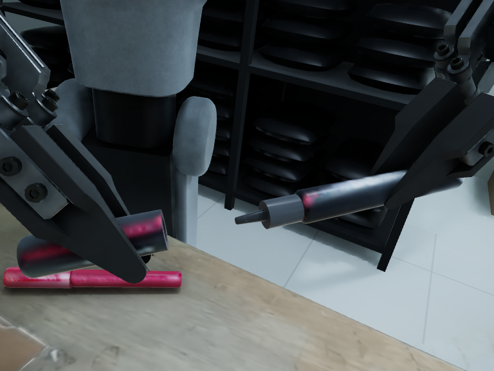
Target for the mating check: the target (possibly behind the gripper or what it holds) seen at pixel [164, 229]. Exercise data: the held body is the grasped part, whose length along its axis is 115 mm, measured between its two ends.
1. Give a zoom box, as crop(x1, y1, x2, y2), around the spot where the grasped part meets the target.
crop(150, 160, 350, 360)
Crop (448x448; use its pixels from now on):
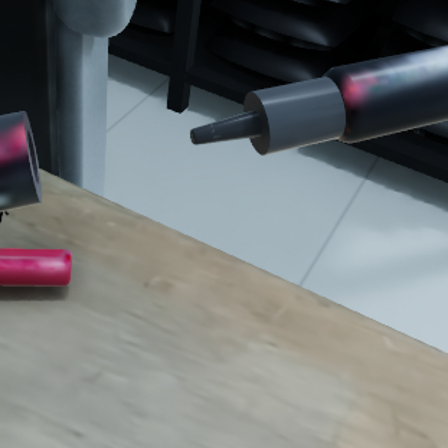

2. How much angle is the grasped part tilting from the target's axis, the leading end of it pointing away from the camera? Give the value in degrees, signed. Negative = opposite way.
-11.0

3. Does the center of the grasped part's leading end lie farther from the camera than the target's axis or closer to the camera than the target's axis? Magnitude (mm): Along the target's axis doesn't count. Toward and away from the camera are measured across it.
Unclear from this view: probably between 2.0 mm farther and 14.0 mm farther. I'd look again from closer, or from another side.
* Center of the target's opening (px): (33, 156)
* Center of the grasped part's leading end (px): (191, 137)
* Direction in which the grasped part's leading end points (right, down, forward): [-0.93, 0.17, -0.33]
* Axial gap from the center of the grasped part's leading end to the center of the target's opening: 26.8 mm
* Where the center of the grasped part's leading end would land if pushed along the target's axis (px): (38, 168)
